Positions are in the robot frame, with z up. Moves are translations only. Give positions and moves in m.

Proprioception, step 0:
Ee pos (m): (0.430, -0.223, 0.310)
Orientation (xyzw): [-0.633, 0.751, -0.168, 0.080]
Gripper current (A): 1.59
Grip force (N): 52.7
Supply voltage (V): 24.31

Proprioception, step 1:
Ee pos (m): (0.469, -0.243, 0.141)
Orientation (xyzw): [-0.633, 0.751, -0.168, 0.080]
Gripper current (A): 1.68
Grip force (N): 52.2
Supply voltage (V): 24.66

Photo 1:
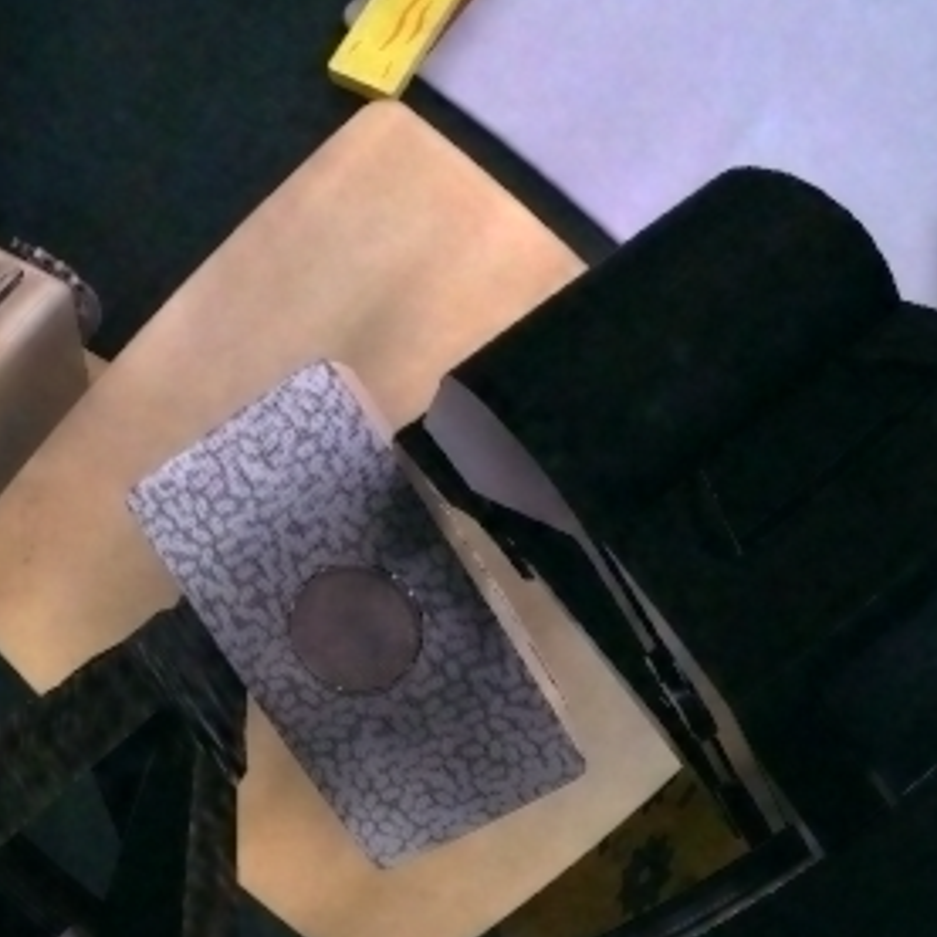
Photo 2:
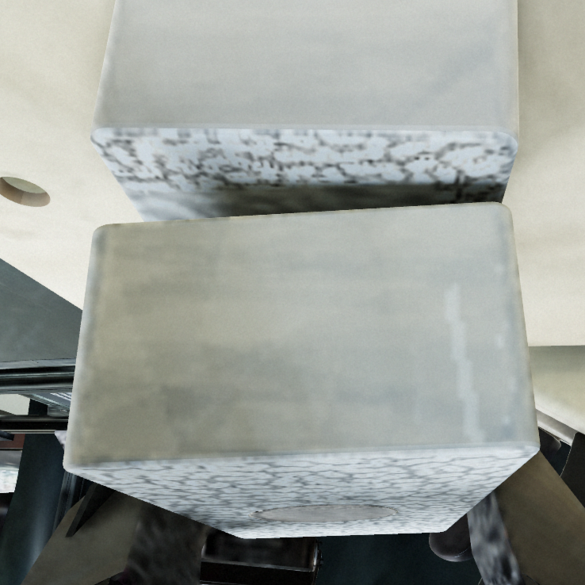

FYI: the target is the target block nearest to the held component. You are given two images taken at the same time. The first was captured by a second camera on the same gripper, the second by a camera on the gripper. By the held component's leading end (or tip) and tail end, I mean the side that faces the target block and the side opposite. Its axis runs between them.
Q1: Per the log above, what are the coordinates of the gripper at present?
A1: (0.469, -0.243, 0.141)
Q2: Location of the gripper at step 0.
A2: (0.430, -0.223, 0.310)
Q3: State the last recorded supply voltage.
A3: 24.66 V
